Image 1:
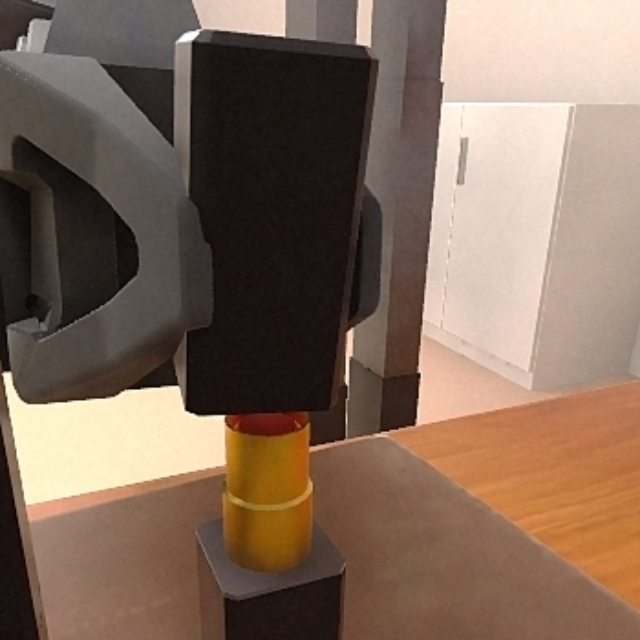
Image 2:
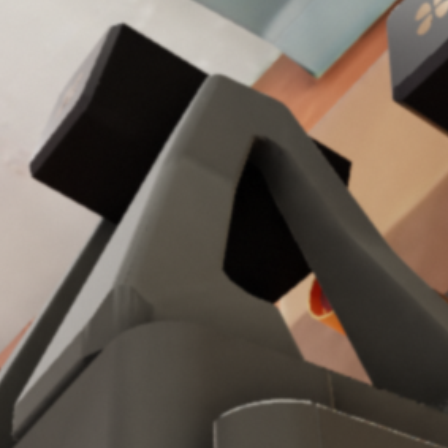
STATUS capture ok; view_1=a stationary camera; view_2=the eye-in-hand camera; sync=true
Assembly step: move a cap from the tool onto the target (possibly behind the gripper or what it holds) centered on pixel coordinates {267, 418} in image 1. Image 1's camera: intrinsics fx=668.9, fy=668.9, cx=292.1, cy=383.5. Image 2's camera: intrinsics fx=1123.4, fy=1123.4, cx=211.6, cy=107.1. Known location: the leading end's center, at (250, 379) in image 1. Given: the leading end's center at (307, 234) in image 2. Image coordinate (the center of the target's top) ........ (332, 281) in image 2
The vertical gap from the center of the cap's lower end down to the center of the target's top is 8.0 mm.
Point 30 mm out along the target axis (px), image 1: (265, 220)
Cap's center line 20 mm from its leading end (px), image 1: (259, 242)
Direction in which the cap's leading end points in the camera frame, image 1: [-0.08, 0.90, 0.42]
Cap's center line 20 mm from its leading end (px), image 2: (202, 172)
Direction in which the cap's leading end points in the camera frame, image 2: [0.83, 0.50, 0.23]
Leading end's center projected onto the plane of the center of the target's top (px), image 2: (346, 257)
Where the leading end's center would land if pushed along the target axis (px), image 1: (251, 429)

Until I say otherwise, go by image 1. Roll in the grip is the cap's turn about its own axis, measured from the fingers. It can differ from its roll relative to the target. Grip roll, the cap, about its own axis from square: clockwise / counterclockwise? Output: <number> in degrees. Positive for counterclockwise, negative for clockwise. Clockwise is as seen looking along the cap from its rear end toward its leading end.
-7

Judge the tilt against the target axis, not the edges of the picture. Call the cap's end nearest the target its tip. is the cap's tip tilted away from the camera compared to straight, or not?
yes

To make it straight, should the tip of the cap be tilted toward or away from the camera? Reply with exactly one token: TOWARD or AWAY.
TOWARD

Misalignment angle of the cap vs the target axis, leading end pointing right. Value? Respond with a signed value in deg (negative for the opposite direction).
-4

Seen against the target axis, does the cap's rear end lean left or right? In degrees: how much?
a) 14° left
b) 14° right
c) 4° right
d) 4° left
c

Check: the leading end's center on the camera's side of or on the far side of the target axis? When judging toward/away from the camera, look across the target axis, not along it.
Camera's side

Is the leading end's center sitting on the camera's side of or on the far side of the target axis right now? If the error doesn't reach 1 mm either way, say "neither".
Camera's side

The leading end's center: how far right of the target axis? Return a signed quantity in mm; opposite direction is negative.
-2.4

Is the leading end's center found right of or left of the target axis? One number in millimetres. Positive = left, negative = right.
2.4

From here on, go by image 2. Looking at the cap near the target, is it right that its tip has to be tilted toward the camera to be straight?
No

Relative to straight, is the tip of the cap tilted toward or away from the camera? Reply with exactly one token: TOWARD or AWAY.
TOWARD

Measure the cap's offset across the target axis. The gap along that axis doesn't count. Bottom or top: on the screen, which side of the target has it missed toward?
top

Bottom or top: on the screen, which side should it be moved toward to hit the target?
bottom
